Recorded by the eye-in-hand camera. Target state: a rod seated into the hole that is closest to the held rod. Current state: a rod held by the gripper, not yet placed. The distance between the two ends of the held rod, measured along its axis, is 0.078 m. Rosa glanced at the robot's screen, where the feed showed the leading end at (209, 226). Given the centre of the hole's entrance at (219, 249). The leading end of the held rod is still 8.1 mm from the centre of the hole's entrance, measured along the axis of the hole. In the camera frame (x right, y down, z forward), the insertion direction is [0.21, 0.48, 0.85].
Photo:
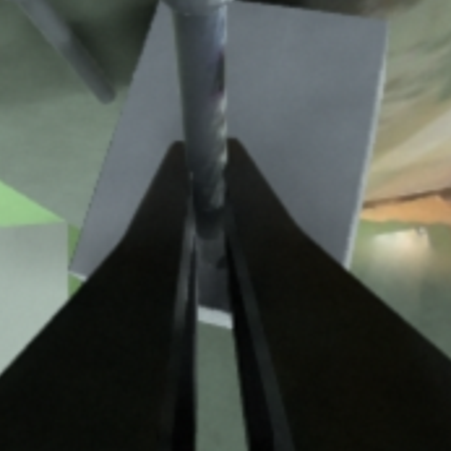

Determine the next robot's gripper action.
Swing the rod's rear end 9° to the left and 7° toward the bottom of the picture, pivoting on its leading end. Move the rod 2.4 mm toward the bottom of the picture. Then guide it straight in.
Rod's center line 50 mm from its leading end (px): (201, 66)
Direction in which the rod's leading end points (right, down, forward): [0.05, 0.60, 0.80]
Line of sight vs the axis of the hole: 16°
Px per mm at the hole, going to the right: 5.2
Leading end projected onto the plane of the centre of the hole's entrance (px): (216, 237)
